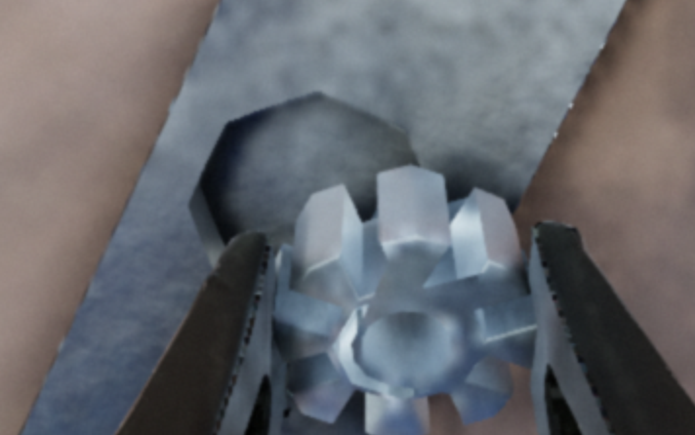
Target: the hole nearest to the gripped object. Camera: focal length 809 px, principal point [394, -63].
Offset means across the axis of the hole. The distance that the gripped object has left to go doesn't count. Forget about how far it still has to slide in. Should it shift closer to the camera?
Yes
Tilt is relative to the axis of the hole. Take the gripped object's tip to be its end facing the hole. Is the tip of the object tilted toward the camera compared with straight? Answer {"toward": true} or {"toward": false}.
{"toward": true}
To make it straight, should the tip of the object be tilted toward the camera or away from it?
The tip should be tilted 14° away from the camera.
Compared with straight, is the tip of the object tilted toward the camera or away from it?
The tip is tilted 14° toward the camera.
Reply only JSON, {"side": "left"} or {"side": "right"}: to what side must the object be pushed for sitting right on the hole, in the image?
{"side": "left"}
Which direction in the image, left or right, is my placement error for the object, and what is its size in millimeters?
Right, 12.0 mm
